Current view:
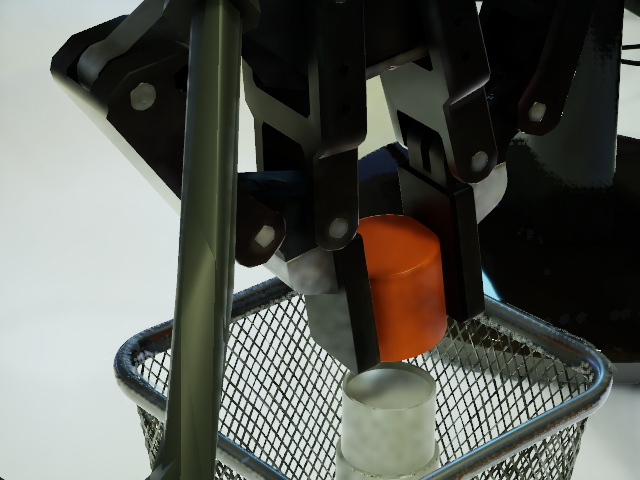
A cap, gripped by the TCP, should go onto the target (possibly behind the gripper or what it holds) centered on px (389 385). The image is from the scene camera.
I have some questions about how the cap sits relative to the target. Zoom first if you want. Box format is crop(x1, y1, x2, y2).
crop(230, 160, 510, 440)
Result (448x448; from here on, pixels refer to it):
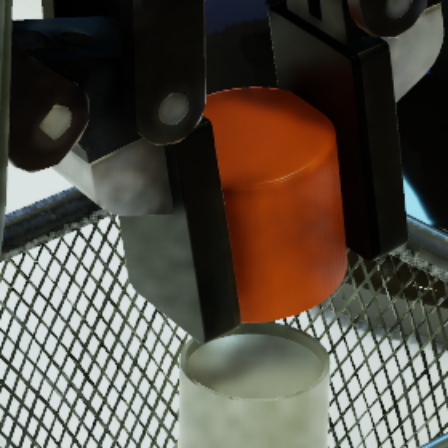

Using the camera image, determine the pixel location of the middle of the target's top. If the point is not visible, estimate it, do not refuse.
(254, 360)

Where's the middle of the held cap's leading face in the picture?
(258, 268)

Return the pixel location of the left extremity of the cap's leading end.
(170, 273)

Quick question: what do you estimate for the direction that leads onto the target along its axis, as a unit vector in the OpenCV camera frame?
[0.00, 0.89, 0.46]

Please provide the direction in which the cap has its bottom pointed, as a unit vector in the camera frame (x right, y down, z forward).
[0.11, 0.82, 0.56]

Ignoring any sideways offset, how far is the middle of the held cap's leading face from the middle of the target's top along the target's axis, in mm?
19 mm

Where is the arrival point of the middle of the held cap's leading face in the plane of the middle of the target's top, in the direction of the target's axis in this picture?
(256, 370)

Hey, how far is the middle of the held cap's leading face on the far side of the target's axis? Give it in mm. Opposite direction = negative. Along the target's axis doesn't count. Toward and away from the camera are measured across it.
-3

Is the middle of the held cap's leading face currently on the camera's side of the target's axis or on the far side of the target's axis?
Camera's side

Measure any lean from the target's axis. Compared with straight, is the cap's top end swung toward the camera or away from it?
The top end is swung toward the camera.

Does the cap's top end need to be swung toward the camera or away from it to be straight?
The top end needs to be swung away from the camera.

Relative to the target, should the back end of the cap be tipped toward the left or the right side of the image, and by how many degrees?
Toward the right side, 5.9 degrees
